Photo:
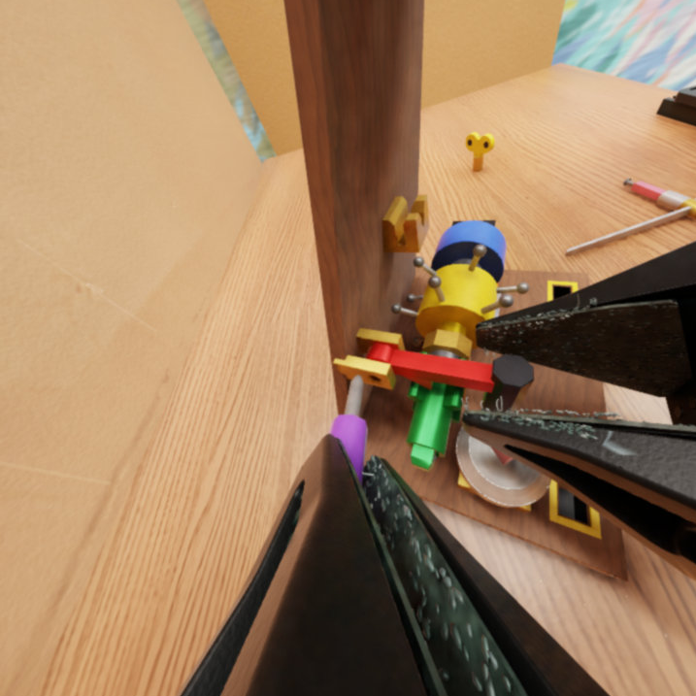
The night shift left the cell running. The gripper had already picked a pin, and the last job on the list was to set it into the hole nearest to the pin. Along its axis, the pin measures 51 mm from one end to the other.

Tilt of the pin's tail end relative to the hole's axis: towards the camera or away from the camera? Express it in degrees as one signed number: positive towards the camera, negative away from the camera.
24.2
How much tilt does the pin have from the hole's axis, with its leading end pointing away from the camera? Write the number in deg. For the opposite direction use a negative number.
24.2
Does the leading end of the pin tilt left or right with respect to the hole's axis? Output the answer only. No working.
left
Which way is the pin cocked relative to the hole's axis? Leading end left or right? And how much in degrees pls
left, 9.9°
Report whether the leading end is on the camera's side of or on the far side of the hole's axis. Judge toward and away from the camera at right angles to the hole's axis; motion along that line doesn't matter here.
camera's side
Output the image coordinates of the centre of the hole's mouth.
(374, 379)
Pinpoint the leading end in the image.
(358, 376)
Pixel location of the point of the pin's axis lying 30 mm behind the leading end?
(347, 437)
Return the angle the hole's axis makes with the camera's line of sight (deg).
69.7°
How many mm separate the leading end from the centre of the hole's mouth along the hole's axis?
3 mm
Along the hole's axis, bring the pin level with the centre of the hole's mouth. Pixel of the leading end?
(360, 371)
